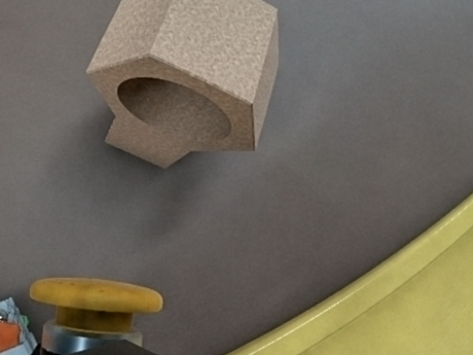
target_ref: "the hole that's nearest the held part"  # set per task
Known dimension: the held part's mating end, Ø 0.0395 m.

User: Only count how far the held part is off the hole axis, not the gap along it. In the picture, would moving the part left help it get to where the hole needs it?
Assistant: No
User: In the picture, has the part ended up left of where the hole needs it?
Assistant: Yes
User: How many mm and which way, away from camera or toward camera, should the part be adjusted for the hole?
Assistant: 14 mm away from the camera.
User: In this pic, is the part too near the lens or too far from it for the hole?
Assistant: Too near
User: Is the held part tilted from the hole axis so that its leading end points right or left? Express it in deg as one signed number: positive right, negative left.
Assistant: -17
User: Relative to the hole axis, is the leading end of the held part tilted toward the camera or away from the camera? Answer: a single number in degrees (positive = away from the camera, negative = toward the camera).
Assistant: -1
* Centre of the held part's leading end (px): (97, 279)
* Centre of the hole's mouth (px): (173, 112)
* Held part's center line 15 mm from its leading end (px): (93, 328)
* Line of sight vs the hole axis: 66°
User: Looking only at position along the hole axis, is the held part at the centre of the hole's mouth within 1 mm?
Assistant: No
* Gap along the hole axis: 65 mm
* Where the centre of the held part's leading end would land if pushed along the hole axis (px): (172, 93)
